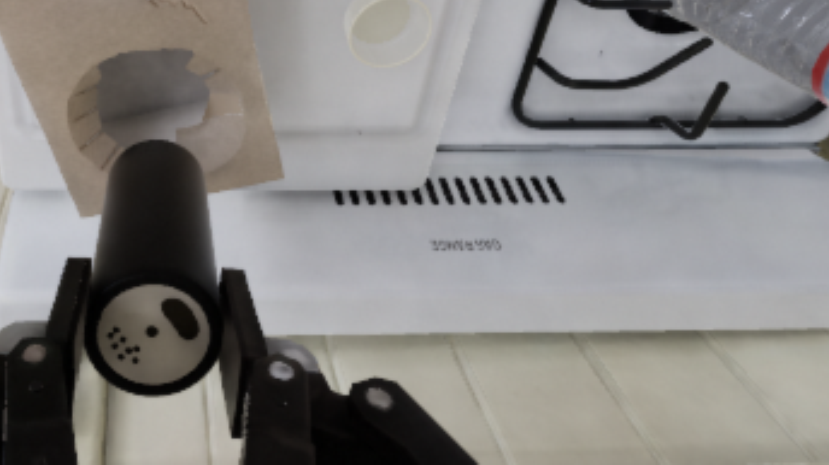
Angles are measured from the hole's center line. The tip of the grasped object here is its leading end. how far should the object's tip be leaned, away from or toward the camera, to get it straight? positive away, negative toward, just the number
-19°
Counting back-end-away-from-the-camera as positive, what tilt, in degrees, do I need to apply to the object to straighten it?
19 degrees
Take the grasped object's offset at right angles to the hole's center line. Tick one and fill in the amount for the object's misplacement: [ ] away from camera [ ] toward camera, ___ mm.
Away from camera, 4 mm
